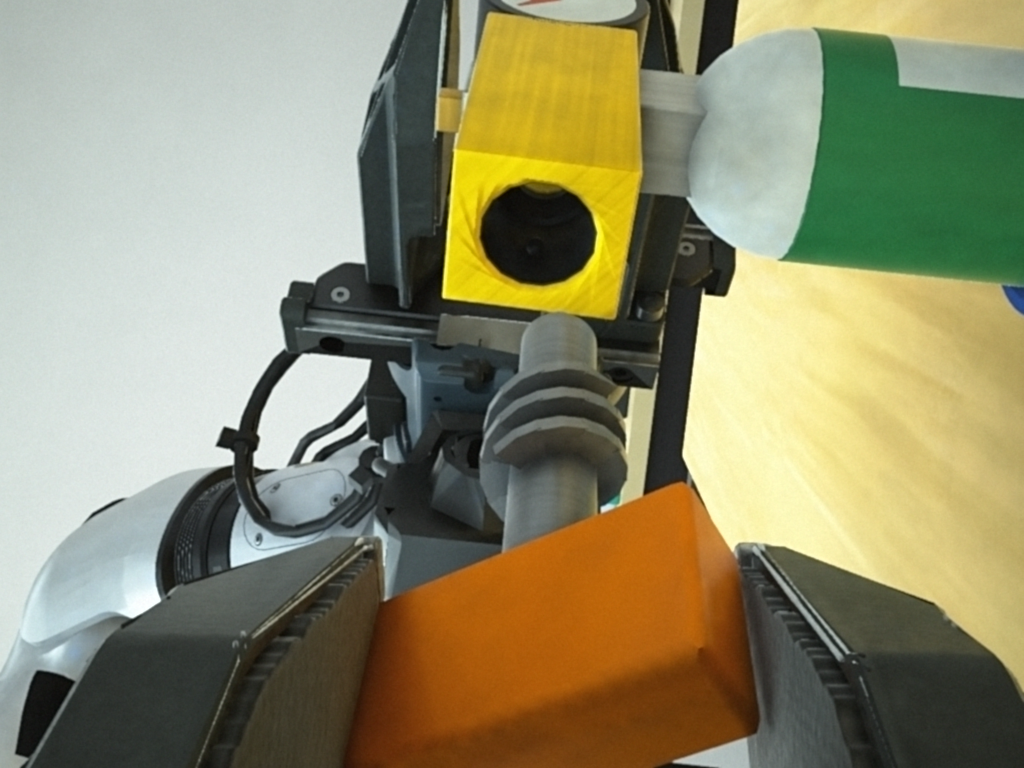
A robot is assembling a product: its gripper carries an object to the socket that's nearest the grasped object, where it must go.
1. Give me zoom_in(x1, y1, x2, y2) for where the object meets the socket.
zoom_in(190, 0, 790, 600)
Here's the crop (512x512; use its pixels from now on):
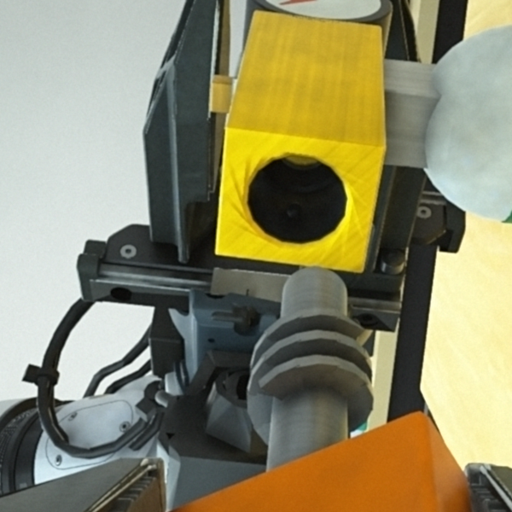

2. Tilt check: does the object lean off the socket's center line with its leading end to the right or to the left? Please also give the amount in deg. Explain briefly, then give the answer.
Leading end at (315,274)
30 mm back along its center line: (308,448)
If it were straight, that would be at (306,459)
The difference has a component of 0.4 px to the right
At about 11.19 px/mm, that's 0.4 / 11.19 = 0.0 mm
Its tail end leans asin(0.0 / 30) = 0° that way
Answer: 0°

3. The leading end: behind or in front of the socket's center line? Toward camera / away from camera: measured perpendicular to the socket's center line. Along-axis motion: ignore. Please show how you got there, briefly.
Leading end at (315,274), socket at (296,202)
Gap along the axis ≈ 18.9 mm
Pushed straight in, it lands at (319,191)
Its miss has a component of 12.2 px toward the viewer
Scale that way ≈ 6.84 px/mm
Offset = 12.2 / 6.84 = 1.8 mm
Answer: in front

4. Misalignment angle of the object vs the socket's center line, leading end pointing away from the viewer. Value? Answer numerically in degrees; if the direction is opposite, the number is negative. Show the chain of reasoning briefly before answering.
Leading end at (315,274)
30 mm back along its center line: (308,448)
If it were straight, that would be at (306,459)
The difference has a component of 11.5 px toward the viewer
At about 8.15 px/mm, that's 11.5 / 8.15 = 1.4 mm
Its tail end leans asin(1.4 / 30) = 3° that way, so its leading end points away from the viewer
Answer: +3

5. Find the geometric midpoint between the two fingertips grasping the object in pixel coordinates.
(313,484)

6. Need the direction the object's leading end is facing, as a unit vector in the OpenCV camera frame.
[0.06, -0.56, 0.83]

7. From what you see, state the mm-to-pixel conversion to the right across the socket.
7.8

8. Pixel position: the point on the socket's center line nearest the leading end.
(289,285)
